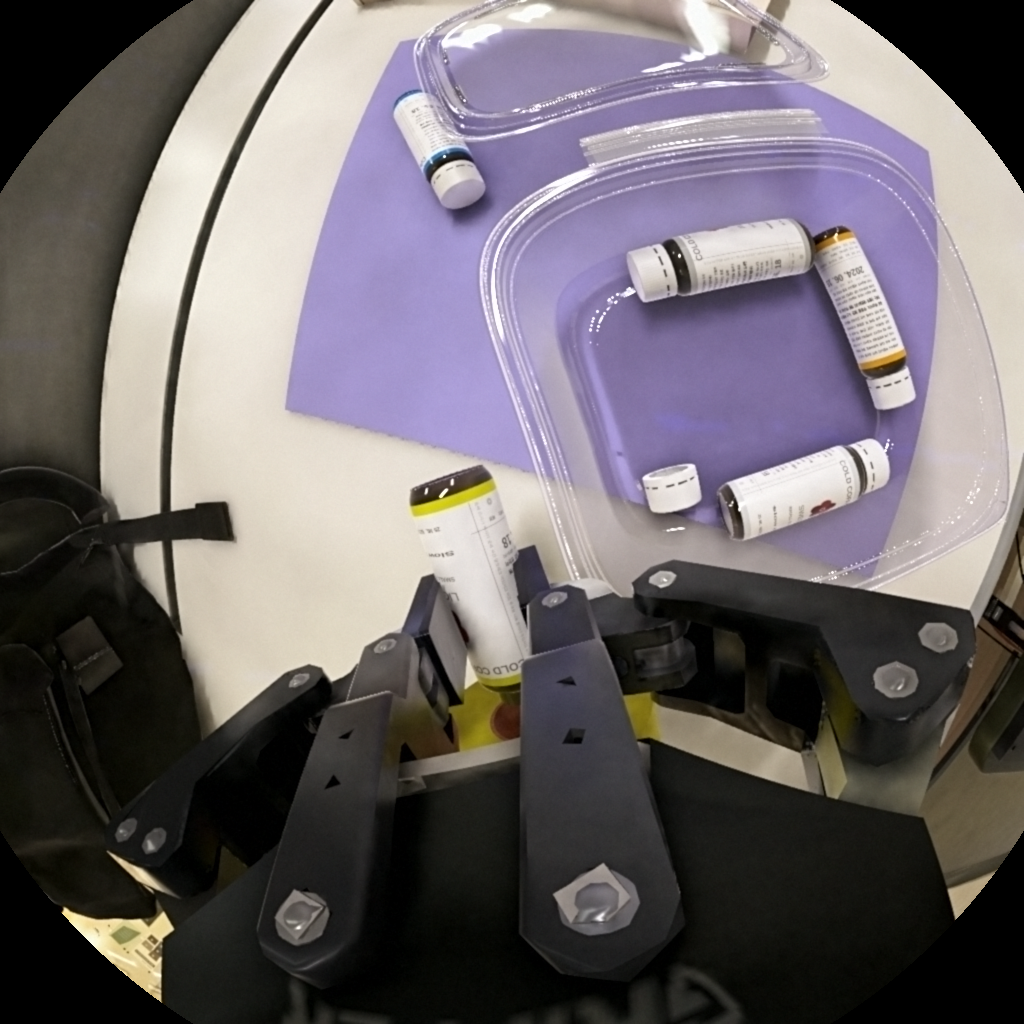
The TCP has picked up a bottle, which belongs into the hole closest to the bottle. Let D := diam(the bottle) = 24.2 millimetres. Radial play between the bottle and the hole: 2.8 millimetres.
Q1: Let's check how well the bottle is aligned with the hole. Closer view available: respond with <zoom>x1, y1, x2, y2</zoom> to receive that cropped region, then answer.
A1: <zoom>290, 360, 660, 730</zoom>
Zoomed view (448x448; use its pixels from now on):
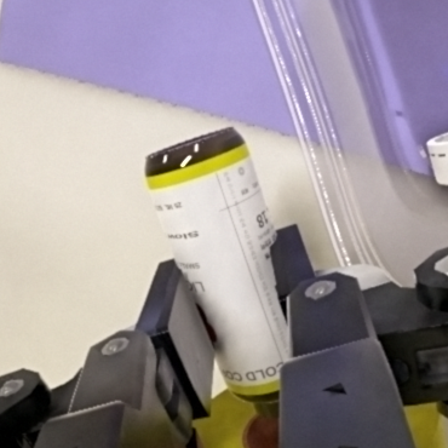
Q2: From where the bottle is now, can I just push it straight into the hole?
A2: Yes. It's lined up and straight, so push it straight in.
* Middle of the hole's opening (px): [299, 424]
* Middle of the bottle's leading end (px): [282, 398]
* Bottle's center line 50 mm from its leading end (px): [218, 224]
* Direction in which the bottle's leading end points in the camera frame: [0.30, 0.94, 0.18]
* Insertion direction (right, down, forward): [0.30, 0.94, 0.15]
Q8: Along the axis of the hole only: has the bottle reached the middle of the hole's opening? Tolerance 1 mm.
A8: No
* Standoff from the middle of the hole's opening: 10.0 mm
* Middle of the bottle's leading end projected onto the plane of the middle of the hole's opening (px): [292, 427]
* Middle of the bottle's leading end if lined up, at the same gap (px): [288, 396]
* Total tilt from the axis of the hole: 2°
